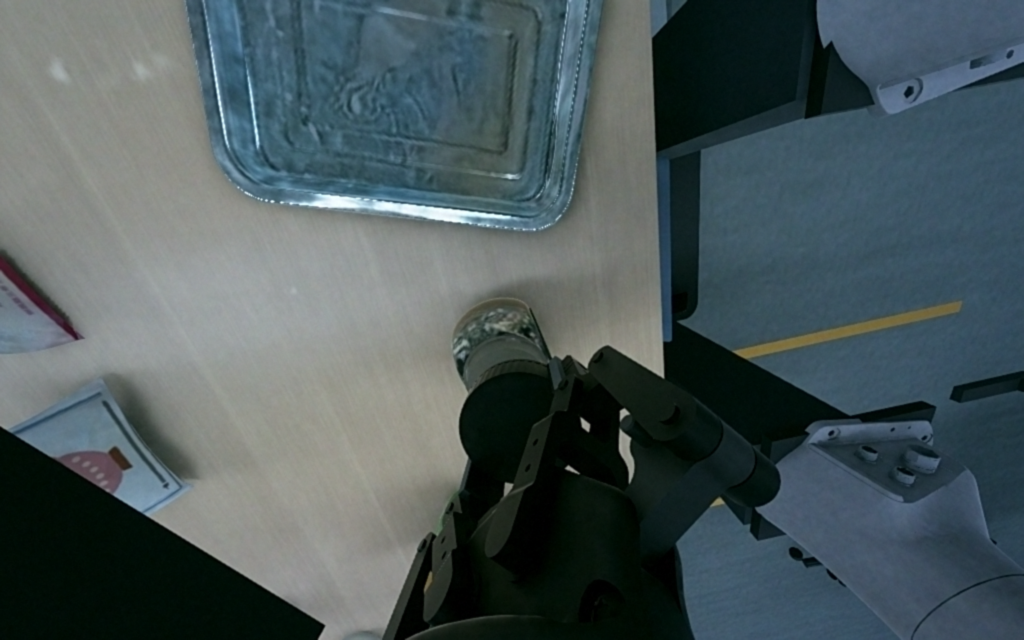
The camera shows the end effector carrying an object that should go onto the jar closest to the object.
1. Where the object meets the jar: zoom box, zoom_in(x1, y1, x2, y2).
zoom_in(390, 250, 620, 480)
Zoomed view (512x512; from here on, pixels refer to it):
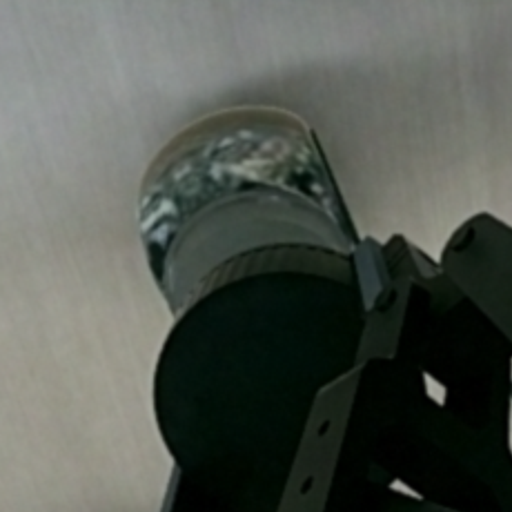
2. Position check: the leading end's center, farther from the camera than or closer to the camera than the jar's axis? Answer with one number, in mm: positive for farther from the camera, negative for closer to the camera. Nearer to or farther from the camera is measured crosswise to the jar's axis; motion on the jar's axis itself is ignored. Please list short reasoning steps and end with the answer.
Leading end at [292, 360], jar at [262, 301]
Gap along the axis ≈ 35.5 mm
Pushed straight on, it lands at [278, 288]
Its miss has a component of 9.2 px closer to the camera
Scale that way ≈ 2.86 px/mm
Offset = 9.2 / 2.86 = 3.2 mm
So: -3.2
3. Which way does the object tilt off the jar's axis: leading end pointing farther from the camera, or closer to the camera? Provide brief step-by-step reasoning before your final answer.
If it were straight, the object would be seen about 37° from end-on
It's seen about 28° from end-on
Its back end leans 37 - 28 = 9° closer to the camera, so its leading end points farther from the camera
So: Farther
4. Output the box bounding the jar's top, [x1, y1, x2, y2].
[172, 220, 350, 376]
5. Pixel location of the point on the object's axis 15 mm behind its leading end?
[290, 391]
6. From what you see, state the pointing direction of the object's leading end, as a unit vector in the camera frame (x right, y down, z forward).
[0.07, -0.19, 0.98]
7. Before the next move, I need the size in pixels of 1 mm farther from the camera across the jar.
2.8
